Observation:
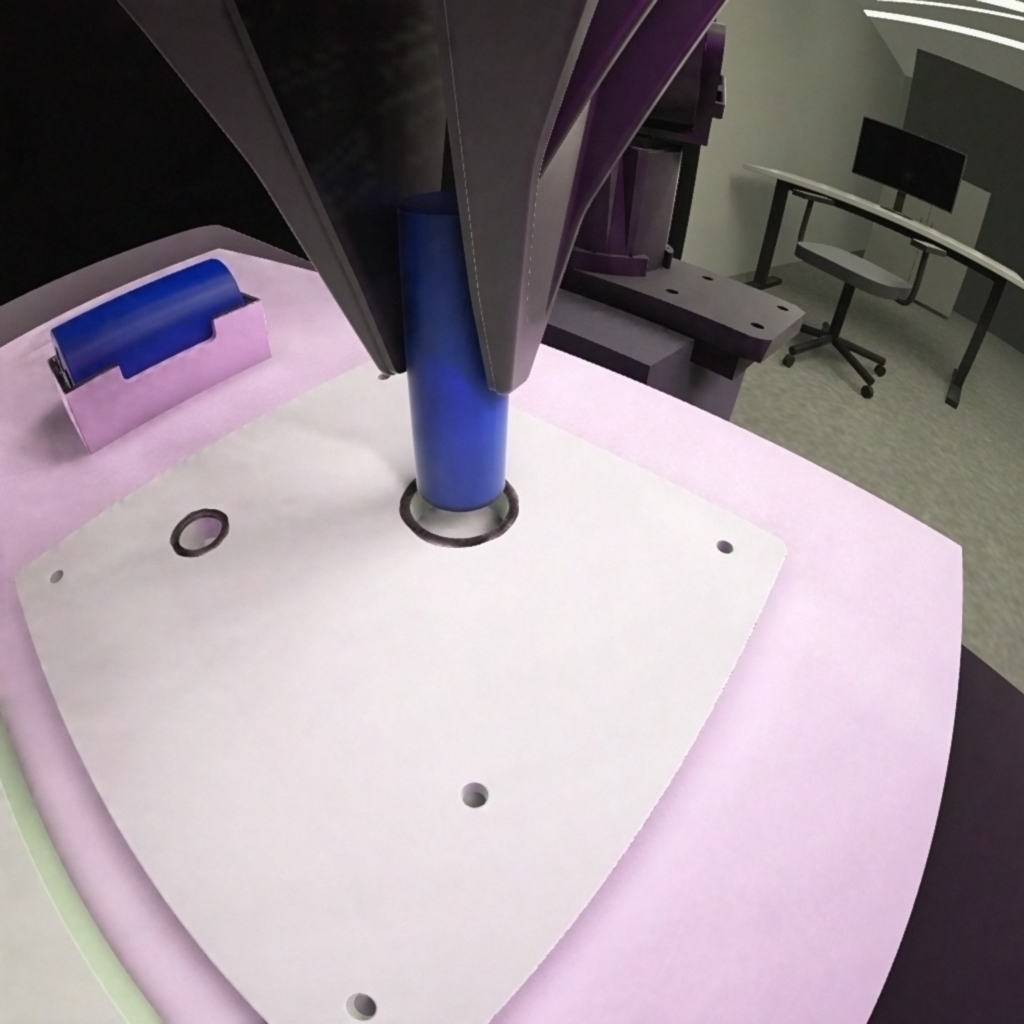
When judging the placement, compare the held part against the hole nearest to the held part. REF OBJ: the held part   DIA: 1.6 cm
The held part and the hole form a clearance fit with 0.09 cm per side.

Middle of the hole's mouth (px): (459, 502)
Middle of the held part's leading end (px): (461, 483)
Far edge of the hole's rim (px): (459, 470)
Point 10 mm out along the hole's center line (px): (458, 458)
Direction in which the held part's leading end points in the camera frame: [-0.04, 0.72, 0.70]
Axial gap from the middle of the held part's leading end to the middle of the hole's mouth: 2.7 mm
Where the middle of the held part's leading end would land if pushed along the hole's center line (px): (461, 494)
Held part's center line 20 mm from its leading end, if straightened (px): (460, 387)
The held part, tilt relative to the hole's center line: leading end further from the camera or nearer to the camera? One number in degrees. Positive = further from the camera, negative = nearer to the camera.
1
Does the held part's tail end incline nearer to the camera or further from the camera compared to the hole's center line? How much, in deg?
1° nearer
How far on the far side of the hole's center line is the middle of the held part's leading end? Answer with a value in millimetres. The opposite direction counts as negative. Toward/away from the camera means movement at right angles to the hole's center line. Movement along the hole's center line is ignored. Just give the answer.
2.1
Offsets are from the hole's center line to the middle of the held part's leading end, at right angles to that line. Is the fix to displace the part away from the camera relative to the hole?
No
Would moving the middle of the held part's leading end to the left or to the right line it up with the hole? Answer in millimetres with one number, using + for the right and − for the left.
-0.3
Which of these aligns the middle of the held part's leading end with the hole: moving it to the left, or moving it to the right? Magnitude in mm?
0.3 mm left
